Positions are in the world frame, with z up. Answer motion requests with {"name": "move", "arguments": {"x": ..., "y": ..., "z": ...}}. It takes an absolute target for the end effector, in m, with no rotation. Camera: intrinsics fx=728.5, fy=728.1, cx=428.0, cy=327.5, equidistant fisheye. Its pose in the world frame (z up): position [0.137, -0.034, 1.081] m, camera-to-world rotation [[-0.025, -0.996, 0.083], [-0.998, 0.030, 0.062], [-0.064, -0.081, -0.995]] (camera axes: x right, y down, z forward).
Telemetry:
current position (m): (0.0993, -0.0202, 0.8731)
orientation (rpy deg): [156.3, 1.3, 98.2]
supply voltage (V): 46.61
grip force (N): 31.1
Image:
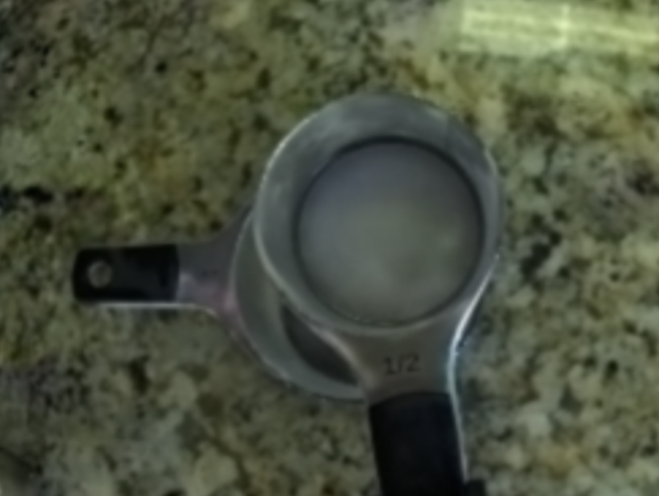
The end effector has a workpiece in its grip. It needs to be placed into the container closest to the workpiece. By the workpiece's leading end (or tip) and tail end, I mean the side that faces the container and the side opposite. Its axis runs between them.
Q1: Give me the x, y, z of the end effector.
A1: (0.0993, -0.0202, 0.8731)
